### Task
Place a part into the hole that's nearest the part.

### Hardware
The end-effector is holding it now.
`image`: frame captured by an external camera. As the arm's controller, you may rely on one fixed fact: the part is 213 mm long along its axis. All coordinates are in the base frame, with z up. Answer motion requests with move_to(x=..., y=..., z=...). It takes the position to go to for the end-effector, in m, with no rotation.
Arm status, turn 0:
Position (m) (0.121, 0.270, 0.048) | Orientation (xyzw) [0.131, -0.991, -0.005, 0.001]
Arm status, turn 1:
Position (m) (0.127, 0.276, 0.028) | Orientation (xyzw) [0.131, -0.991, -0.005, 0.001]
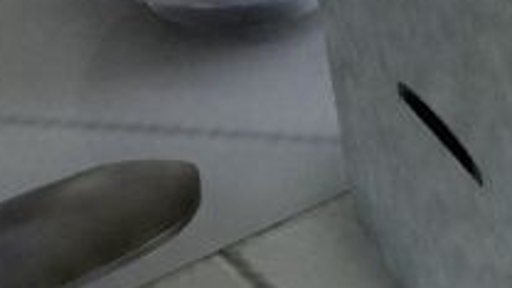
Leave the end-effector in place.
move_to(x=0.127, y=0.276, z=0.028)
